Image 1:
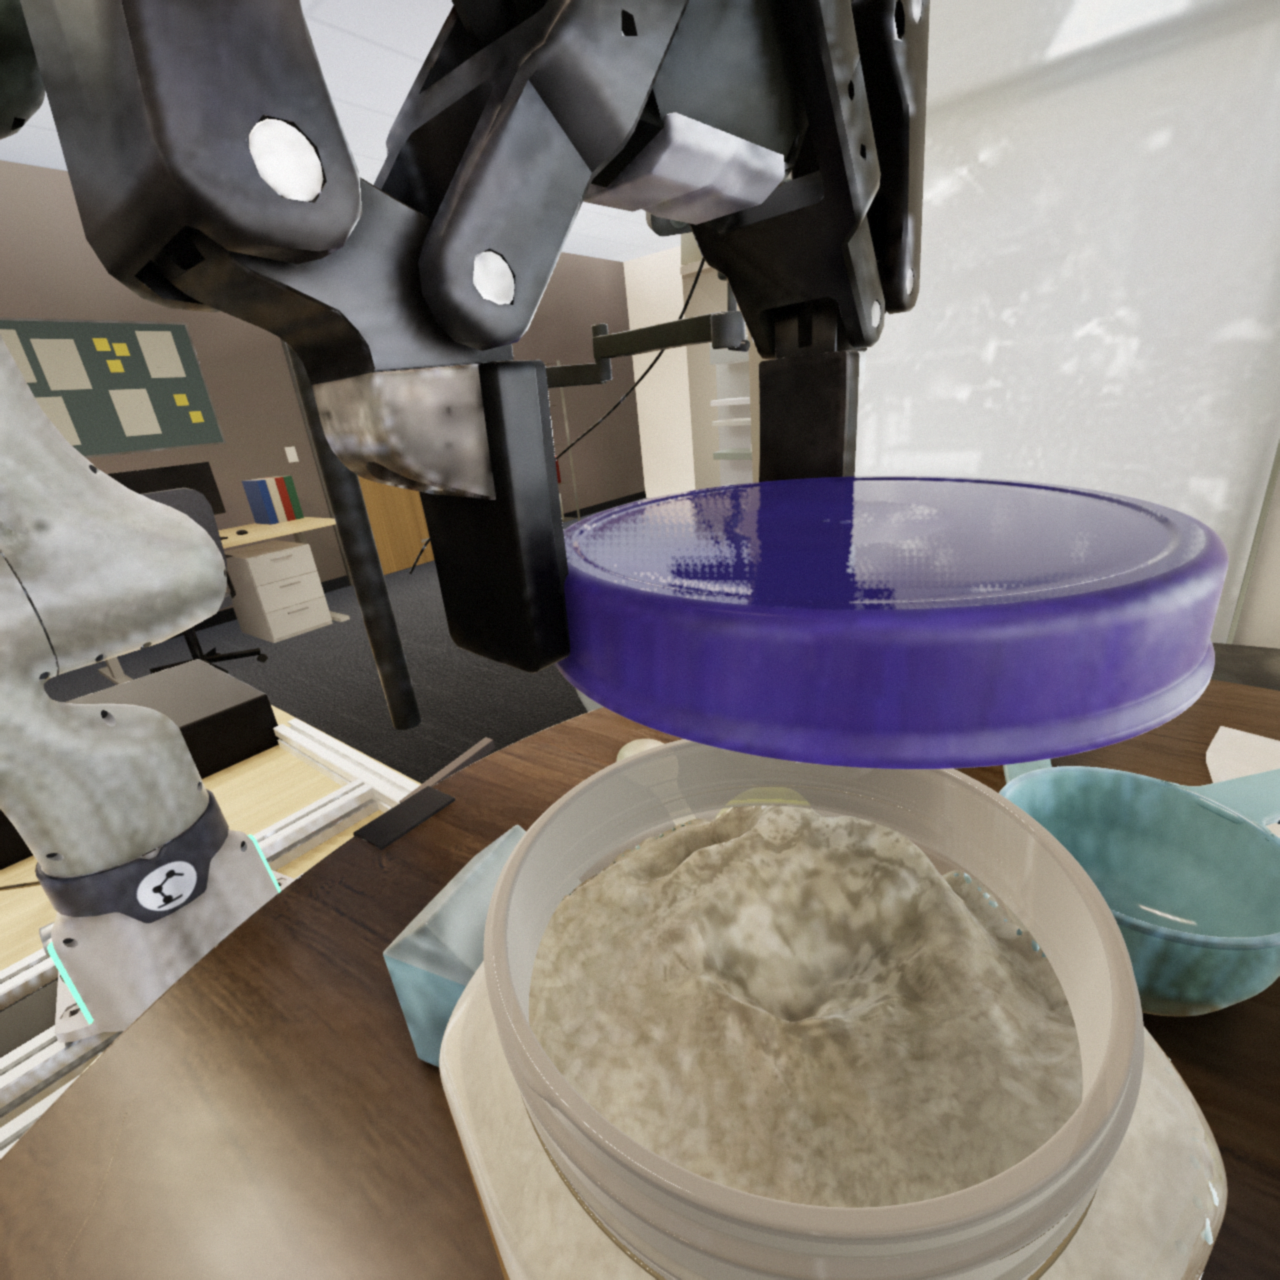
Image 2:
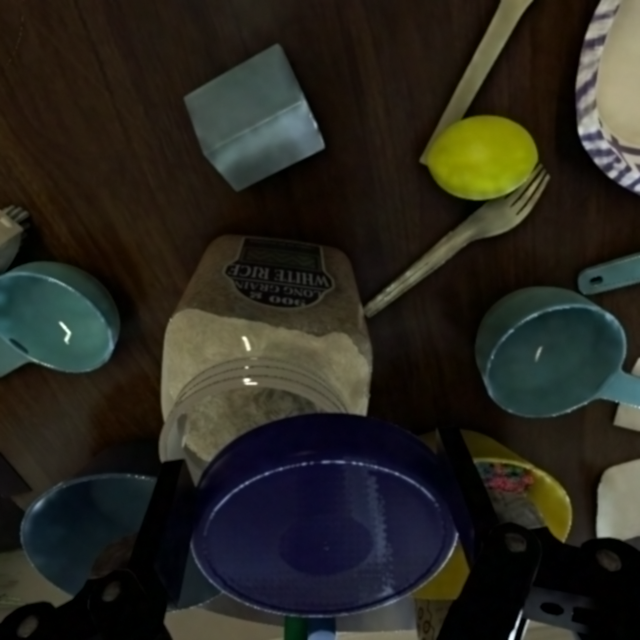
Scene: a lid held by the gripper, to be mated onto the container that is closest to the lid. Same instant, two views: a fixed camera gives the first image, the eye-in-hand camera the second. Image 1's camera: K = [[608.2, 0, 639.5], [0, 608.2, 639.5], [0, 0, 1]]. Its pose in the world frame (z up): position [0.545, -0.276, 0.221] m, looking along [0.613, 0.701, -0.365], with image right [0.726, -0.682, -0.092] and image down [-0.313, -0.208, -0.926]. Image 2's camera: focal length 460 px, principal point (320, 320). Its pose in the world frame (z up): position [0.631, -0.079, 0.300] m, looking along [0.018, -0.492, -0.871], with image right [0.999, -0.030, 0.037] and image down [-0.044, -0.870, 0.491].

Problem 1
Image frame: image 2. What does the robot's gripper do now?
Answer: Shift the lid 26.5 mm left and 9.9 mm away from the camera. Then guide it straight on.
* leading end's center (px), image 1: (831, 608)
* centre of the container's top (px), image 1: (776, 868)
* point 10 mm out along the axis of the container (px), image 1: (775, 814)
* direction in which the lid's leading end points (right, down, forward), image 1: [0.08, 0.92, 0.37]
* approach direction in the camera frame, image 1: [0.09, 0.93, 0.36]
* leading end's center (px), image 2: (323, 508)
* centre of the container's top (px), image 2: (259, 462)
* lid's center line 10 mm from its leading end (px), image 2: (324, 532)
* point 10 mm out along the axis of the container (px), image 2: (257, 480)
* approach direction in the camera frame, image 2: [-0.04, -0.49, 0.87]
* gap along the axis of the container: 32.0 mm
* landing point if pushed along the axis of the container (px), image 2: (320, 446)
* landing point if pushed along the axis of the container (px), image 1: (827, 770)

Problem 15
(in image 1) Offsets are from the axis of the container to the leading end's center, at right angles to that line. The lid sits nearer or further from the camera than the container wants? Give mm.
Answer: Further, 27.1 mm.

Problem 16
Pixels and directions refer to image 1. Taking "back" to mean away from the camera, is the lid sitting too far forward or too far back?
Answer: too far back
